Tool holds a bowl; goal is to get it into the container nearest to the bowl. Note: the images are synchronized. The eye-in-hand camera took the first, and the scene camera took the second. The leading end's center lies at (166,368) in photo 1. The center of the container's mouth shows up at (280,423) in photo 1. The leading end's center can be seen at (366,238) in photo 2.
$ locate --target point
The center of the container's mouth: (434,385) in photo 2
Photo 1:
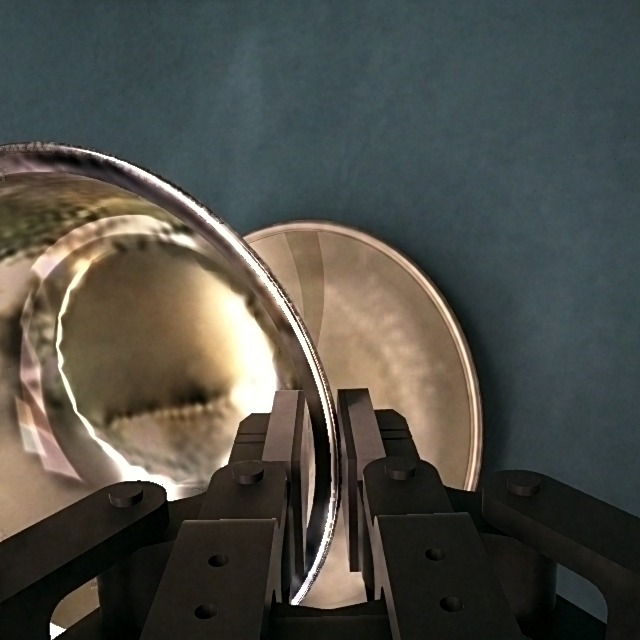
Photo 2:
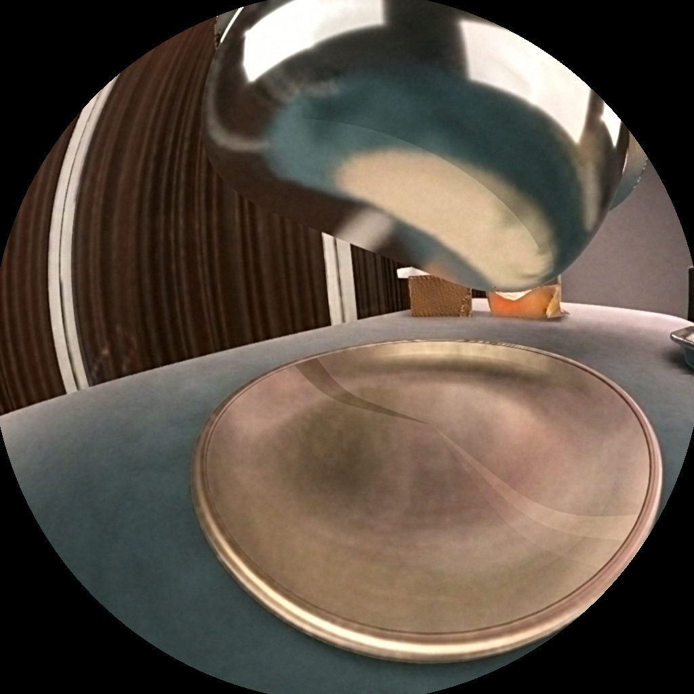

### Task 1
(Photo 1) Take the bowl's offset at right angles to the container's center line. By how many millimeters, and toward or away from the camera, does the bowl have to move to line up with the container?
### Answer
9 mm toward the camera.

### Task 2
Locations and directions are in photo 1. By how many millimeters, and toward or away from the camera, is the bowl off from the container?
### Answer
9 mm away from the camera.

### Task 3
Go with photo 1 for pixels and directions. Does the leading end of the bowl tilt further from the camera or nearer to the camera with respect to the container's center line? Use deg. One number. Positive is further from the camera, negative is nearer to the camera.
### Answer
14

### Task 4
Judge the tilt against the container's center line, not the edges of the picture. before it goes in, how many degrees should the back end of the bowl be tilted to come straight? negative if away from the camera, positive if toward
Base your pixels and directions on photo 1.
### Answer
-14°

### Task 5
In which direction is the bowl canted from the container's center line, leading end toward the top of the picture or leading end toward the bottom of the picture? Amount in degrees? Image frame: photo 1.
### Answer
Up, 23 degrees
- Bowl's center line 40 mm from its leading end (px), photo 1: (79,426)
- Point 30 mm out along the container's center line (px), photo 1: (220,422)
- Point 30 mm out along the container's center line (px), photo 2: (432,284)
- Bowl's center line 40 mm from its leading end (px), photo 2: (413,128)
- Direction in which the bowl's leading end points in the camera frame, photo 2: [-0.36, 0.88, 0.31]
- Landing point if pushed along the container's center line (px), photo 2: (378,388)
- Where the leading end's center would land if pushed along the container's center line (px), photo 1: (259,378)
